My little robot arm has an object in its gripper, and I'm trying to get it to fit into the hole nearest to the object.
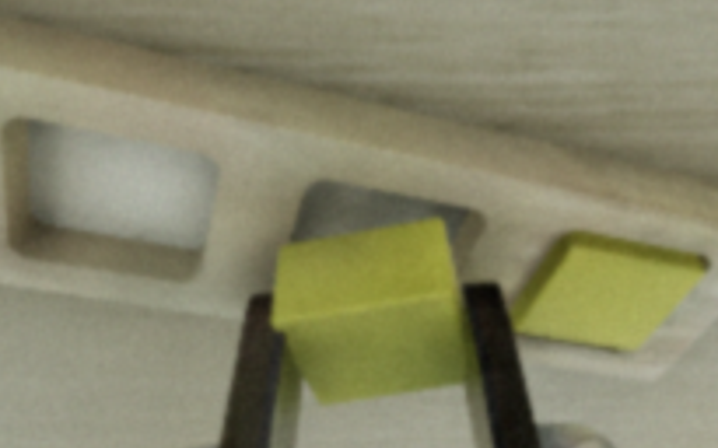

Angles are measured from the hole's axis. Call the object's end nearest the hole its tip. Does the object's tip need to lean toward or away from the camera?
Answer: It needs to lean away from the camera.
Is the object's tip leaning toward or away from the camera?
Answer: It's leaning toward the camera.
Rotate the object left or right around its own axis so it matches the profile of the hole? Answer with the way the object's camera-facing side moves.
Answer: Right
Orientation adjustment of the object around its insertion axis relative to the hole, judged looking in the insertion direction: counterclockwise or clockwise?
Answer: clockwise
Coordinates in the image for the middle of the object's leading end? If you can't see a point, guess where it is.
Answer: (377,277)
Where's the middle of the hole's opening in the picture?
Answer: (376,258)
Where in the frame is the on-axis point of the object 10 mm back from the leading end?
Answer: (378,323)
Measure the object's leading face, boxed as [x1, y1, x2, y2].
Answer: [277, 214, 464, 330]
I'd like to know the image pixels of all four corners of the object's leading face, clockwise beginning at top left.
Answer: (277,243), (442,214), (464,307), (323,330)
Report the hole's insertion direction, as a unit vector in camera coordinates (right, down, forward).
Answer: [-0.04, -0.59, 0.81]
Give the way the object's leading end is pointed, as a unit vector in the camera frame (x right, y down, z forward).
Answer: [-0.06, -0.63, 0.78]
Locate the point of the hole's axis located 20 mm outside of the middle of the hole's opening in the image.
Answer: (377,348)
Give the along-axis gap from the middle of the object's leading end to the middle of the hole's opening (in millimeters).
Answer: 3
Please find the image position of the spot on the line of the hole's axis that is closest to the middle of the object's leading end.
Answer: (377,271)
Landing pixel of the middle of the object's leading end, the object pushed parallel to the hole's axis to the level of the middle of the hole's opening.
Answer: (377,264)
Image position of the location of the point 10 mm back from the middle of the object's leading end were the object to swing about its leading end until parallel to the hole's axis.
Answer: (377,321)
